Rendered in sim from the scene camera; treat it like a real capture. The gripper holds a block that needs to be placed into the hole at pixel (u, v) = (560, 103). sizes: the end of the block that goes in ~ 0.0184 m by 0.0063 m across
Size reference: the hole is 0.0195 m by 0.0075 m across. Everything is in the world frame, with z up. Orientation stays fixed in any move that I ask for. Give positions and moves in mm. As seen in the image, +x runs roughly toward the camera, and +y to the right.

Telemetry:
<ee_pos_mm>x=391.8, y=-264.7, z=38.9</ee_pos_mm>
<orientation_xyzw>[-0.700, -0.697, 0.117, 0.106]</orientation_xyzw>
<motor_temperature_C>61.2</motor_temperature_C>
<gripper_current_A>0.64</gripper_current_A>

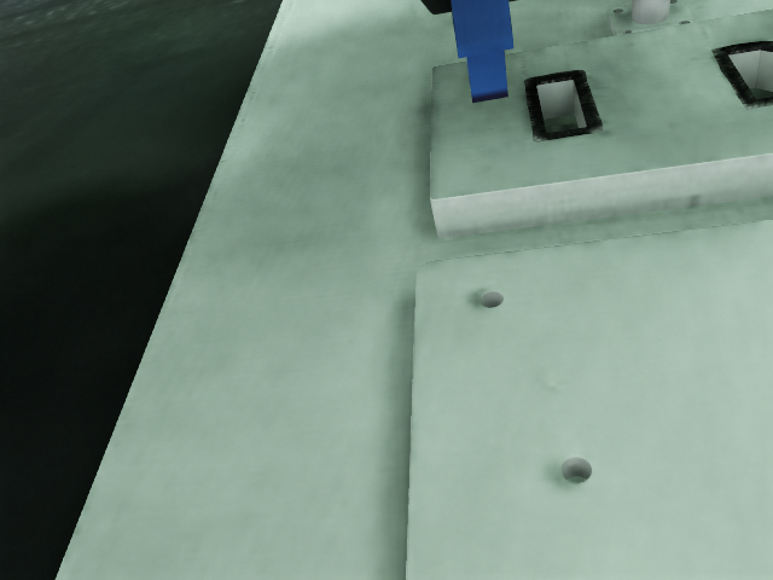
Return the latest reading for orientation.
[-0.700, -0.697, 0.117, 0.106]
